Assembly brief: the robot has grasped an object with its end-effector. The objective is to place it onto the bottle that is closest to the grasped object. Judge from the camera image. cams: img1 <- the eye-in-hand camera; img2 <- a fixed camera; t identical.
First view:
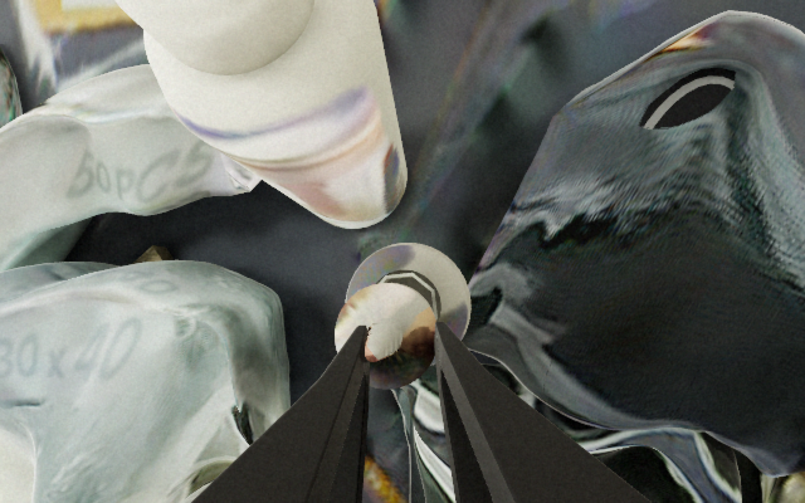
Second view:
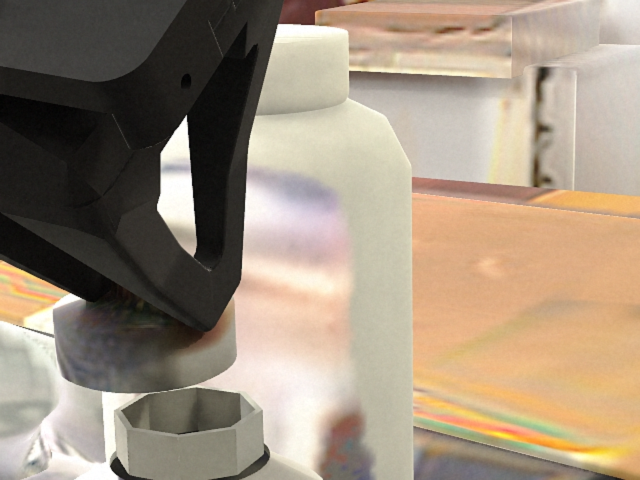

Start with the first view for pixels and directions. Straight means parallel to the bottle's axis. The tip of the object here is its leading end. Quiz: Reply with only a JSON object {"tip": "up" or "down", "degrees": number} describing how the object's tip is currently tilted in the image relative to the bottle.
{"tip": "up", "degrees": 2}

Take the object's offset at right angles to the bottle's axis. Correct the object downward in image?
No

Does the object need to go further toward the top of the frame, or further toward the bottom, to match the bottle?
Further toward the top
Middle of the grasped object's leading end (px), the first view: (389, 329)
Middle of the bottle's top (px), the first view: (402, 307)
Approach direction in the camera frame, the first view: [0.08, 0.12, 0.99]
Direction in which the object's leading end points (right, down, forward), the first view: [0.07, 0.09, 0.99]
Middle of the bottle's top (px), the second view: (187, 409)
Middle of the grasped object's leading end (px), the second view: (147, 362)
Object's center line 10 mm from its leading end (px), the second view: (144, 316)
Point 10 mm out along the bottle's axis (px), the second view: (186, 364)
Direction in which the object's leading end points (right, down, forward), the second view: [0.03, 0.96, 0.27]
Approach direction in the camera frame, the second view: [0.02, 0.97, 0.24]
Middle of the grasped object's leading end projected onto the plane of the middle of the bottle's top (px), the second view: (150, 418)
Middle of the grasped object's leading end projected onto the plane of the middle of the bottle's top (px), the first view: (393, 326)

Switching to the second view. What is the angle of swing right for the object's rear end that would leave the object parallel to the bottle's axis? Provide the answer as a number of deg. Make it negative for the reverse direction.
1
